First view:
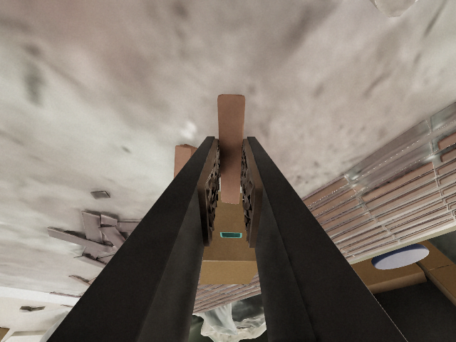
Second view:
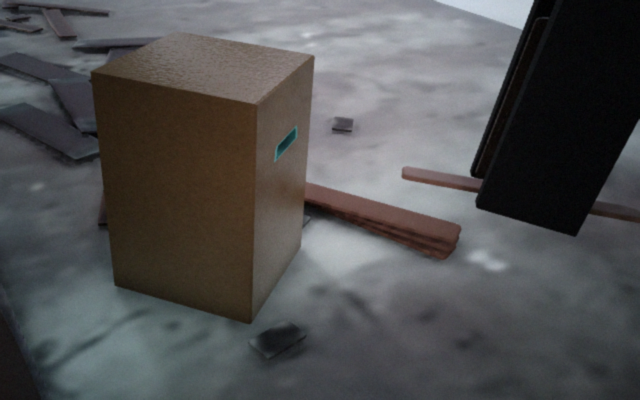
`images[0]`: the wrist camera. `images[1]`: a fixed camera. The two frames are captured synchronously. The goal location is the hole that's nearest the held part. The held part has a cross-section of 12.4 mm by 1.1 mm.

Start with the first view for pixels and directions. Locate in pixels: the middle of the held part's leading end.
[230, 203]

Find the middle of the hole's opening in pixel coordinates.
[231, 235]

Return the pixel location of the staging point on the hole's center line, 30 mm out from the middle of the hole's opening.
[238, 210]

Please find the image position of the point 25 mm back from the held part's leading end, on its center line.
[230, 172]

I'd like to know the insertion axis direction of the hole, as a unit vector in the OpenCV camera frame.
[-0.15, 0.80, 0.58]

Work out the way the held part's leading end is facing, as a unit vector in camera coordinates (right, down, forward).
[0.00, 0.83, 0.56]

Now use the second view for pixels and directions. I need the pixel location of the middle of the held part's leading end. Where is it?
[401, 171]

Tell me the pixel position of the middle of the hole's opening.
[286, 142]

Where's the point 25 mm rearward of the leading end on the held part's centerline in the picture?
[493, 188]

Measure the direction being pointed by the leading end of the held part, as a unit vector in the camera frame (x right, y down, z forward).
[-0.98, -0.19, 0.08]

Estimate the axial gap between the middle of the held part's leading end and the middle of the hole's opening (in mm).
31.7

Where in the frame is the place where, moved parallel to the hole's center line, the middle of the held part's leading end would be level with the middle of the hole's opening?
[293, 148]

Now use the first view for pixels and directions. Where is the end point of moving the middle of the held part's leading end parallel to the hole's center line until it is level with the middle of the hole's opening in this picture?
[223, 229]

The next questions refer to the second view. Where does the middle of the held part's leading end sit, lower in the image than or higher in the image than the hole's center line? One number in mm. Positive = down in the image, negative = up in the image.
1.1

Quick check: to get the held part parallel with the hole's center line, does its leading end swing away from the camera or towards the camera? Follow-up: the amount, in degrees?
9 deg away

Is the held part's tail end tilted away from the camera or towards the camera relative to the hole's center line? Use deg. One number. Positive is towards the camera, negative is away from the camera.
-9

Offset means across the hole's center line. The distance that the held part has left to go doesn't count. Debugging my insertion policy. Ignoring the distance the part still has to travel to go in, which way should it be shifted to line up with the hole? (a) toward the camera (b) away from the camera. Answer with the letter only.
a

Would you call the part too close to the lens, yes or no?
No

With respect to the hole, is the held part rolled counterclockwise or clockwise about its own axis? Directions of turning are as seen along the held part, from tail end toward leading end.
Clockwise

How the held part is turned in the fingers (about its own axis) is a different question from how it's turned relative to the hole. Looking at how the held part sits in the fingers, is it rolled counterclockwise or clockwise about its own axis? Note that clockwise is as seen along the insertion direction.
Clockwise

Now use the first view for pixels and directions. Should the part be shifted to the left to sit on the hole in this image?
No

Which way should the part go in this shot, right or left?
It should go right.

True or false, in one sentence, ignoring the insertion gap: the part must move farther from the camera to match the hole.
False, it must not move farther from the camera.
